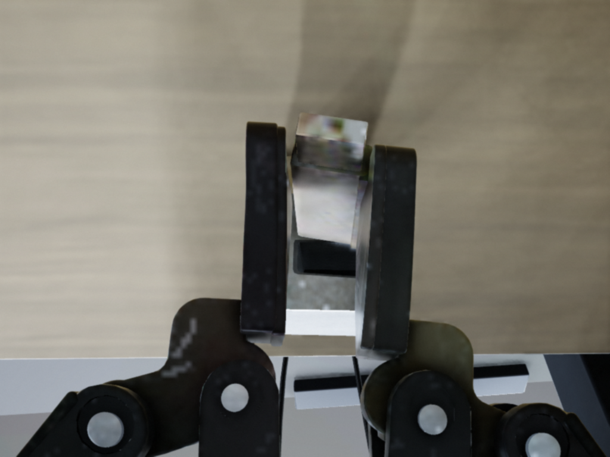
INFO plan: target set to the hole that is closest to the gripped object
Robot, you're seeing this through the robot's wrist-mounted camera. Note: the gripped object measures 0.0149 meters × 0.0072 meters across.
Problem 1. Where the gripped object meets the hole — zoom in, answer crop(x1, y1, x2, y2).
crop(250, 90, 460, 300)
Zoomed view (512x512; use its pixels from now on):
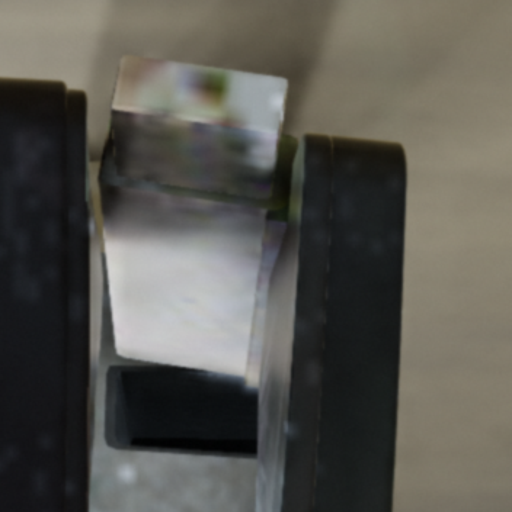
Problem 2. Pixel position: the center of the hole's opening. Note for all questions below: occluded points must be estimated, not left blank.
(196, 412)
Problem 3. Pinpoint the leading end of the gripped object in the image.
(193, 343)
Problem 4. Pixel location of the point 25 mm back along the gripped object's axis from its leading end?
(196, 248)
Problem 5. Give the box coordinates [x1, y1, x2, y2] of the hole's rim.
[114, 370, 277, 454]
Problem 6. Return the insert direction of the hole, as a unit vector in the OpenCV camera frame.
[0.05, 0.29, 0.96]
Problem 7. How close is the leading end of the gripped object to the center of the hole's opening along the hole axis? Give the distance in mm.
Can't tell exactly from nearly end-on: roughly 0 to 14 mm. A look from the side would help.
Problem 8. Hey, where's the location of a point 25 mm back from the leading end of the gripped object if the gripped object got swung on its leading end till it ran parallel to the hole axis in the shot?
(190, 258)
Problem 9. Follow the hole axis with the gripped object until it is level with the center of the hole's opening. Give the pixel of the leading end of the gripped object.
(194, 352)
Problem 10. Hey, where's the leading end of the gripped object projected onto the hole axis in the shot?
(195, 403)
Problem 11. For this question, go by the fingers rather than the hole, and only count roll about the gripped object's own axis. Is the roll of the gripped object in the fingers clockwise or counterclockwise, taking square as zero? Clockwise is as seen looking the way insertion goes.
Clockwise
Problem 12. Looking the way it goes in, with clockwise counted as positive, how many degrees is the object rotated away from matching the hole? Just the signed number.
+8
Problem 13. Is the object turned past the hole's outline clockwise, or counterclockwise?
clockwise
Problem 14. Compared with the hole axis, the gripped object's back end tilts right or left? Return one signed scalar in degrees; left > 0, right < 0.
-1
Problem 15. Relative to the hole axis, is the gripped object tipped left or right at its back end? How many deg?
1° right
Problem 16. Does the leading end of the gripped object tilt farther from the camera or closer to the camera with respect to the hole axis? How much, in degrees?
2° closer
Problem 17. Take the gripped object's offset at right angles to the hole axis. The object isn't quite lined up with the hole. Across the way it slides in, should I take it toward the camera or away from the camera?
toward
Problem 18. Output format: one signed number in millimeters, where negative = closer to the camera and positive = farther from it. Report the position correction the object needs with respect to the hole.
-6.2
